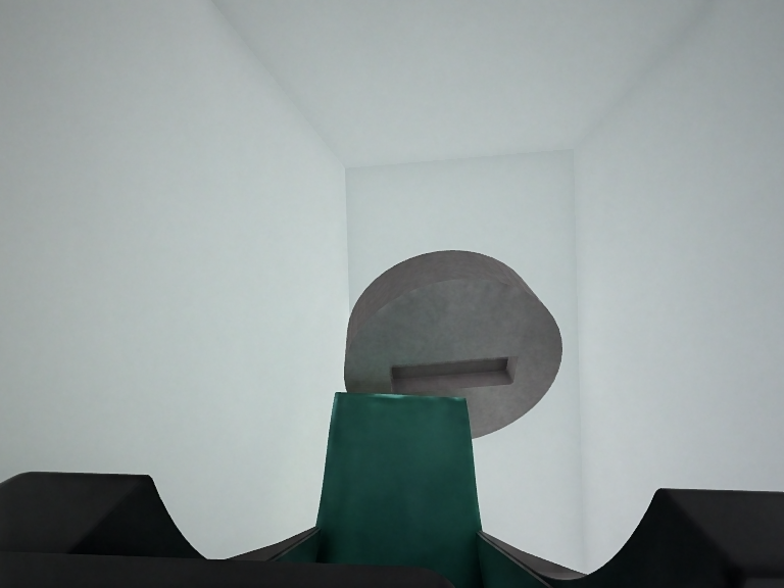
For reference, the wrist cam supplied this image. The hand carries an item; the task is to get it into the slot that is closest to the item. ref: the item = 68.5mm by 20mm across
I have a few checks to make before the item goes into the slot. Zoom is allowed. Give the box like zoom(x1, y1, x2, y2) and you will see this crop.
zoom(200, 238, 550, 588)
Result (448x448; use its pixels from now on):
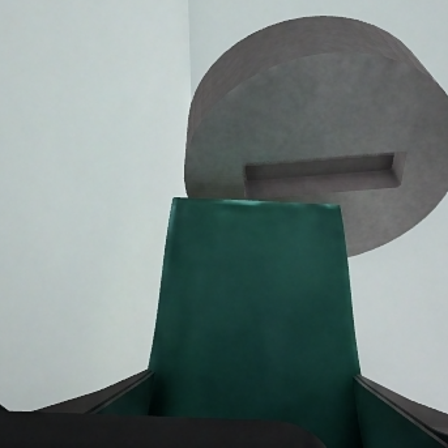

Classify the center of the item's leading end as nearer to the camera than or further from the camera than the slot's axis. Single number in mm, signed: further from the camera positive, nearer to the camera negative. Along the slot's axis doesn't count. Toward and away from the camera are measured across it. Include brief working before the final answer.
Leading end at (255, 213), slot at (324, 175)
Gap along the axis ≈ 9.6 mm
Pushed straight in, it lands at (253, 196)
Its miss has a component of 7.2 px further from the camera
Scale that way ≈ 1.64 px/mm
Offset = 7.2 / 1.64 = 4.4 mm
=> 4.4

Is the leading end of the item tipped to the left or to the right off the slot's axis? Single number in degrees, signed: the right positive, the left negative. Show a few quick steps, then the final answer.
Leading end at (255, 213)
50 mm back along its center line: (253, 345)
If it were straight, that would be at (268, 336)
The difference has a component of 17.9 px to the left
At about 3.05 px/mm, that's 17.9 / 3.05 = 5.9 mm
Its rear end leans asin(5.9 / 50) = 7° that way, so its leading end points to the right
=> 7

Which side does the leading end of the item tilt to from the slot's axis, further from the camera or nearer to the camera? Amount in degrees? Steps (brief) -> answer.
If it were straight, the item would be seen about 49° from end-on
It's seen about 56° from end-on
Its rear end leans 56 - 49 = 7° further from the camera, so its leading end points nearer to the camera
=> 7° nearer

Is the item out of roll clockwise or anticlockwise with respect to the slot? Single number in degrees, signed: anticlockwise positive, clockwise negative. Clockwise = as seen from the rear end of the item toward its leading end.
-4
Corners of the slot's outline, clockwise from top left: (242, 163), (407, 151), (400, 187), (245, 199)
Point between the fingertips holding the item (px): (249, 383)
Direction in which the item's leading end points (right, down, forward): [0.03, -0.61, 0.79]
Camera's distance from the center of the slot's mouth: 19.6 cm
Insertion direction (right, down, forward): [-0.06, -0.51, 0.86]
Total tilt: 9°
